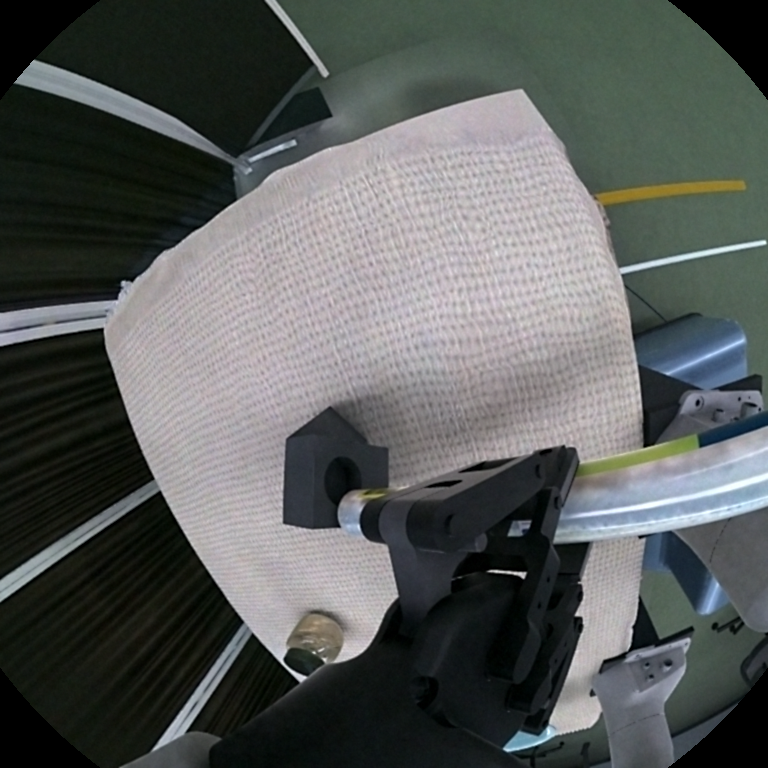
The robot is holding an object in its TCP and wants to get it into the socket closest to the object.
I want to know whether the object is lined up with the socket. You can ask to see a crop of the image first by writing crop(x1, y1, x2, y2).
crop(240, 410, 450, 620)
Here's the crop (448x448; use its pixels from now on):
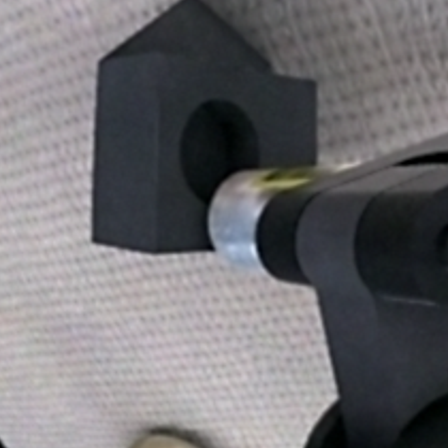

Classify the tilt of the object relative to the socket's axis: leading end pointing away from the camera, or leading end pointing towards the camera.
away
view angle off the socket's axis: 44°

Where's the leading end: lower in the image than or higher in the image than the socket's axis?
lower
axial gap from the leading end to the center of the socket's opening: 0.0047 m
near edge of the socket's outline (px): x=179, y=149
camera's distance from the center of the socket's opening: 26.2 cm
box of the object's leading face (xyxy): [206, 170, 287, 270]

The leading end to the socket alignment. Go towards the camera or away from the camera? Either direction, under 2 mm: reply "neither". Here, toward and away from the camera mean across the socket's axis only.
towards
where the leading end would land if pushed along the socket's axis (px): x=239, y=220
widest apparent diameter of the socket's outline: 109 px
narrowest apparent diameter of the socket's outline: 79 px

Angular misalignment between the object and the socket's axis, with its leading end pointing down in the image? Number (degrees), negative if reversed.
2

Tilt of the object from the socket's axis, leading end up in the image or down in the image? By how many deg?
down, 2°
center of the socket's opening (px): x=221, y=153
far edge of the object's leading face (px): x=287, y=219
